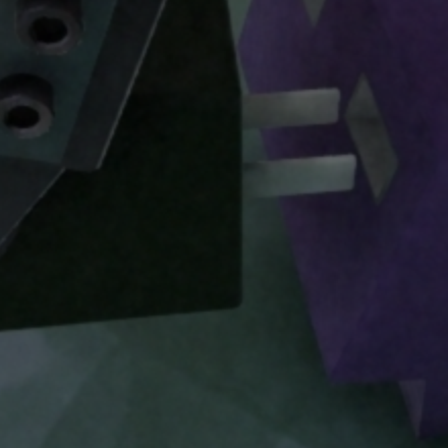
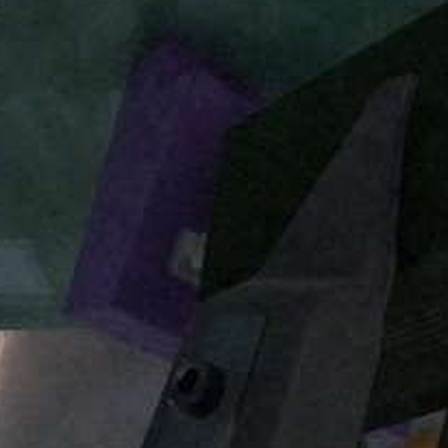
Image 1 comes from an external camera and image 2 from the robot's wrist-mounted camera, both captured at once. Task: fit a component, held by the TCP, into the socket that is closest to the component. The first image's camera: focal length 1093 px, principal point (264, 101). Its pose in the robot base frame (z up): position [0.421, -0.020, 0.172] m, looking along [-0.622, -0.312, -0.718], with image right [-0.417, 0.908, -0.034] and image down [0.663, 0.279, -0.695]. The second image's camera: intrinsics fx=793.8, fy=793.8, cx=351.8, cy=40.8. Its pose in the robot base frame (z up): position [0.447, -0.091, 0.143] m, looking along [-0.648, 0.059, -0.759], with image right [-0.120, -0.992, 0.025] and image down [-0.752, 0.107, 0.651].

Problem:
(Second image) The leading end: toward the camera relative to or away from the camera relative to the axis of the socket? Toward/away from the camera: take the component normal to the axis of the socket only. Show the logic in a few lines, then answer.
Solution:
The second image: leading end at (220, 267), socket at (213, 267)
The first image: leading end at (346, 137), socket at (369, 137)
Let g be the gap along the axis, d the offset away from the second image's camera, and s the offset downward in the second image
s ≈ 0.3 mm
In the second image it looks 1.2 mm out along the axis: 0.6 g + 0.8 d = 1.2
In the first image it looks 3.2 mm out along the axis: 0.91 g + 0.4 d - 0.08 s = 3.2
Solving: g = 4.3 mm, d = -1.7 mm
=> toward

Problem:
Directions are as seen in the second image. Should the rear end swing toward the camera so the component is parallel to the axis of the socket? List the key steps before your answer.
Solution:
Leading end at (220, 267)
30 mm back along its center line: (351, 206)
If it were straight, that would be at (337, 240)
The difference has a component of 26.0 px away from the camera
At about 4.36 px/mm, that's 26.0 / 4.36 = 6.0 mm
Its rear end leans asin(6.0 / 30) = 12° that way, so its leading end points toward the camera
=> yes

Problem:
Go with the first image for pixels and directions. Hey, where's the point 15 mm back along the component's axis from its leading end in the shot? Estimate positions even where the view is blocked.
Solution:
(236, 146)

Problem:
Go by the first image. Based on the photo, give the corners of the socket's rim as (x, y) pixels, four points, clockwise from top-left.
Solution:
(363, 77), (395, 159), (376, 200), (347, 118)

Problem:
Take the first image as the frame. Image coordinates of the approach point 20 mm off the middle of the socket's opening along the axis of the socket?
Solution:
(232, 133)

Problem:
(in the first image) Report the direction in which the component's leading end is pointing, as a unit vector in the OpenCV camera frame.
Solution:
[0.99, -0.08, 0.09]

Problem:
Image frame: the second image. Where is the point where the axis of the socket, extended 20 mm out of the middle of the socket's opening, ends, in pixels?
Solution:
(284, 250)

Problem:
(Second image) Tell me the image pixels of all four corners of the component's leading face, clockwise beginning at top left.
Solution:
(194, 235), (249, 268), (246, 299), (189, 267)

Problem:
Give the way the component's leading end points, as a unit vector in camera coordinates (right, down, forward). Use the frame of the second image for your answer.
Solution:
[-0.78, 0.45, 0.43]

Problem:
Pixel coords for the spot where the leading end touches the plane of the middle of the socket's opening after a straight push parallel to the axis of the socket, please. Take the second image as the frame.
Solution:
(206, 271)

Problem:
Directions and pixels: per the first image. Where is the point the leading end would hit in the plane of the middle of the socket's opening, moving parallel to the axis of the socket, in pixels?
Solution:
(375, 138)
